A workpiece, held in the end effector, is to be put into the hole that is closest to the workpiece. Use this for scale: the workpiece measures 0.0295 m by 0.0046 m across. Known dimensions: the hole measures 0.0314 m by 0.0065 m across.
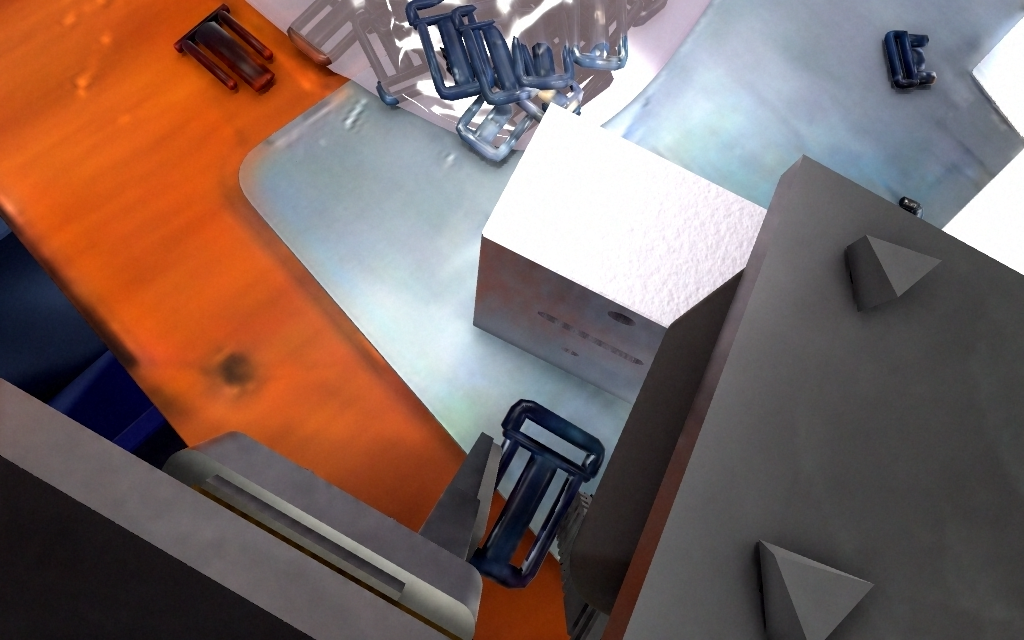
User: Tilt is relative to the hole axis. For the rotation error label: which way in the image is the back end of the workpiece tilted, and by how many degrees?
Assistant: Left, 3°
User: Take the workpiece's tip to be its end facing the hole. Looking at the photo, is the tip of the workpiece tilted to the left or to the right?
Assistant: To the right.
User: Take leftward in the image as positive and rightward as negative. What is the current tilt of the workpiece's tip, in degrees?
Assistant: -3°
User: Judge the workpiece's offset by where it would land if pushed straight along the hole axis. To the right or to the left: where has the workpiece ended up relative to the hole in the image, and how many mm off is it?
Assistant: To the right, 3.0 mm
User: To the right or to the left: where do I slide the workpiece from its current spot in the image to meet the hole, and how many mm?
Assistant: To the left, 3.0 mm
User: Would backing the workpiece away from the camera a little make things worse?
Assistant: Yes
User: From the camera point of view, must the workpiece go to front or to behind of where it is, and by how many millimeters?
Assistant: To front, 4.1 mm
